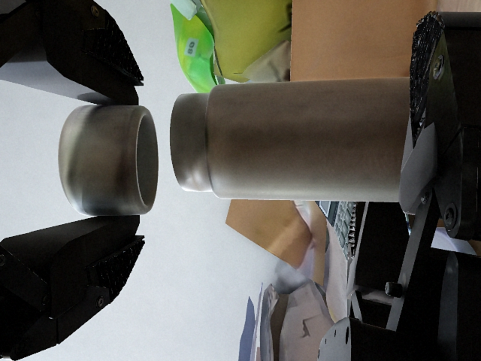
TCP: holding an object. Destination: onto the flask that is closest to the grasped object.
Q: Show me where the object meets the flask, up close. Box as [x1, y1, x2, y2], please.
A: [10, 60, 240, 290]
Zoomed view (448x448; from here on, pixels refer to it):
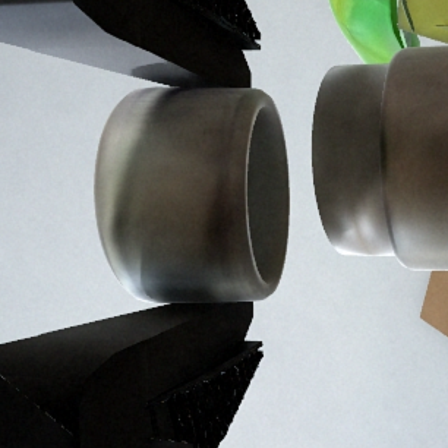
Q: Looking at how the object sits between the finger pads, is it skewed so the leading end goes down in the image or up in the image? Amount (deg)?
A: 0.6 deg up
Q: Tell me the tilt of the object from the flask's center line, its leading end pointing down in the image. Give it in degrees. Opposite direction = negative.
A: 1.1
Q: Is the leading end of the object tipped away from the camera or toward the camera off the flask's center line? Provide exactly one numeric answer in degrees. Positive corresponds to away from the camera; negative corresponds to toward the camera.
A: 13.4
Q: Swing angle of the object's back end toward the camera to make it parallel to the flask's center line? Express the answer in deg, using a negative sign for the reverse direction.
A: -13.4
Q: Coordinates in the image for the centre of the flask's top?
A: [345, 162]
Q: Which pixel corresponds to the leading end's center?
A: [270, 195]
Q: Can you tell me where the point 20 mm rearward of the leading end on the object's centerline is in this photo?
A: [201, 195]
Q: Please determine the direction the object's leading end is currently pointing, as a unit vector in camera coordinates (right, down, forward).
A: [1.00, 0.00, 0.09]
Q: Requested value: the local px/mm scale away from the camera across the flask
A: 1.1
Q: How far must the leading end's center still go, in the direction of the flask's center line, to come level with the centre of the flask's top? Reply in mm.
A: 23.3 mm
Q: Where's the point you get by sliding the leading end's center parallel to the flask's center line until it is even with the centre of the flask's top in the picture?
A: [346, 194]
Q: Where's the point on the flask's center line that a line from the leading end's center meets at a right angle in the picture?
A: [270, 163]
